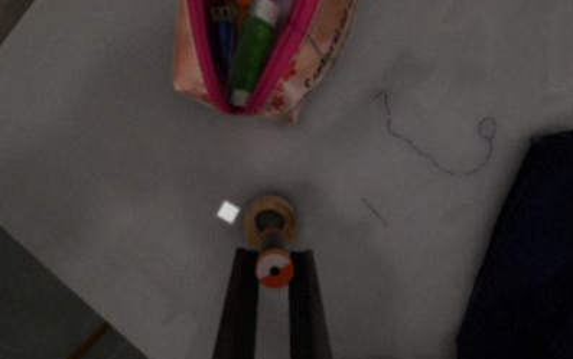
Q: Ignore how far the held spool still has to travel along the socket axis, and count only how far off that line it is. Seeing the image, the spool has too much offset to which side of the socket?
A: The right
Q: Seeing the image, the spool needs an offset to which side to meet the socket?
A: The left
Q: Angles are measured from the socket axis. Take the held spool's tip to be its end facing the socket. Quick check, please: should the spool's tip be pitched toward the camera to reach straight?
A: Yes
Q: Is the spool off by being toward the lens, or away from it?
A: Away from the lens, 2.0 mm.
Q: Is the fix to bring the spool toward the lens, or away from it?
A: Toward the lens, 2.0 mm.
